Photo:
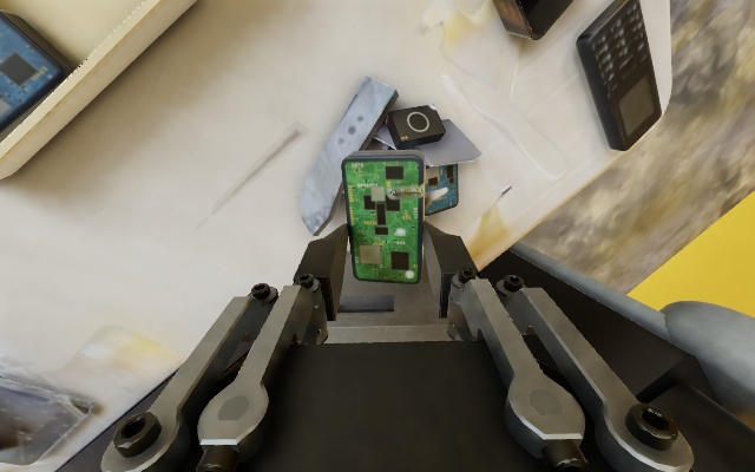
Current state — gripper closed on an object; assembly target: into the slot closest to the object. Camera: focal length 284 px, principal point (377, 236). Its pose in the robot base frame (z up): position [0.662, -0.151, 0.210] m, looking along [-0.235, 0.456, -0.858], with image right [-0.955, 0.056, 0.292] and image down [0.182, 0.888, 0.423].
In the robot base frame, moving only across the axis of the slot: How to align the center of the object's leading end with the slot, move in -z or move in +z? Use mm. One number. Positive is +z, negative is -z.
-5.2
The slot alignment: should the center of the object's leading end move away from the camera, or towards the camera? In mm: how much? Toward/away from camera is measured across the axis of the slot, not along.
away, 1.0 mm
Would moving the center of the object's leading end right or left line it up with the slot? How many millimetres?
left, 17.7 mm
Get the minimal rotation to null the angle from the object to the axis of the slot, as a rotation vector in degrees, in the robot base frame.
[0, 0, 0]
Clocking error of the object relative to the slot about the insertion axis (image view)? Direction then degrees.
CW 9 deg
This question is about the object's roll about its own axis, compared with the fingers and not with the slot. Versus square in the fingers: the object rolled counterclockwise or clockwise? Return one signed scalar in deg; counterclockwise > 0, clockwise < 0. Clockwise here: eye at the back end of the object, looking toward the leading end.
-10
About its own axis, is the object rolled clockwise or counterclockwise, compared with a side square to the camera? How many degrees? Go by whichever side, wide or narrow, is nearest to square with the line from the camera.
clockwise, 10°
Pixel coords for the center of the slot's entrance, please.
(361, 303)
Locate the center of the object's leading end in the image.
(388, 276)
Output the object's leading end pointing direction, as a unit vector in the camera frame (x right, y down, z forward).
[0.05, 0.89, 0.45]
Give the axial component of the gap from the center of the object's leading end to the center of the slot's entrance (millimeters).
19.7 mm
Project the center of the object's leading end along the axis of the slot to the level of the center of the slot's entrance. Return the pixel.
(389, 302)
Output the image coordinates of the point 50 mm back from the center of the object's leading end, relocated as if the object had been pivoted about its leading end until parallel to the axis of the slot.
(384, 196)
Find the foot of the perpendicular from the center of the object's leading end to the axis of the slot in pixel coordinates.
(358, 277)
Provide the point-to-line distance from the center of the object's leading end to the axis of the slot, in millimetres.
17.8 mm
